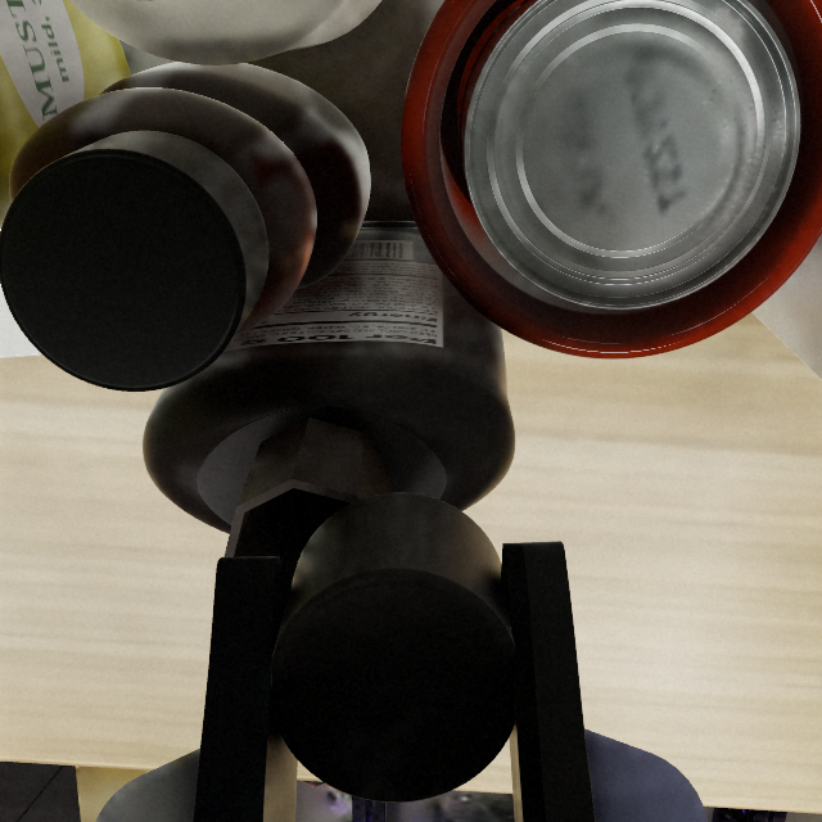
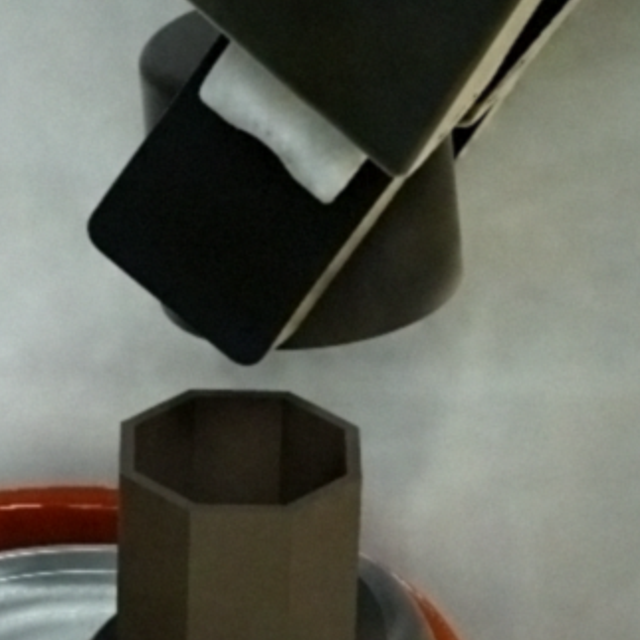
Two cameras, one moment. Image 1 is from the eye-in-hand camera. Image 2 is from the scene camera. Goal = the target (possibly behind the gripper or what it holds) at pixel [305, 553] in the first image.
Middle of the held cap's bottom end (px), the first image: (399, 594)
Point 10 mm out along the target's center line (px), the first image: (297, 589)
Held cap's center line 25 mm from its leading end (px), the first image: (395, 683)
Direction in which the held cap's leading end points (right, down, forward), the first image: [0.01, -0.23, 0.97]
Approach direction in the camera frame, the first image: [0.02, -0.38, 0.93]
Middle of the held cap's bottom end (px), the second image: (312, 286)
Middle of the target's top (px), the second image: (240, 448)
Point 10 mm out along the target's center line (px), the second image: (242, 359)
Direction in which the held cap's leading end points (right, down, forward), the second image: [0.11, 0.91, 0.39]
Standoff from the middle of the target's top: 11.1 mm
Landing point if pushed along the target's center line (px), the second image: (309, 385)
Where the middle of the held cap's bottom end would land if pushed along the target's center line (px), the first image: (401, 554)

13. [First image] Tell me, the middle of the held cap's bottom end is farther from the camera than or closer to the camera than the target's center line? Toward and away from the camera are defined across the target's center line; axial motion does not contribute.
Closer

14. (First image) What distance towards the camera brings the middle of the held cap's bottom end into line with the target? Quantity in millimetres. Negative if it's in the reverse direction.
-2.1

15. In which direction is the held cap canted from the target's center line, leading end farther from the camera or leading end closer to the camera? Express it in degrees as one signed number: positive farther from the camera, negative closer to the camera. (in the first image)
+9

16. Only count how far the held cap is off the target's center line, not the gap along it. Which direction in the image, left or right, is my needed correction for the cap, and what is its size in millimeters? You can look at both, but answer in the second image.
Left, 6.6 mm
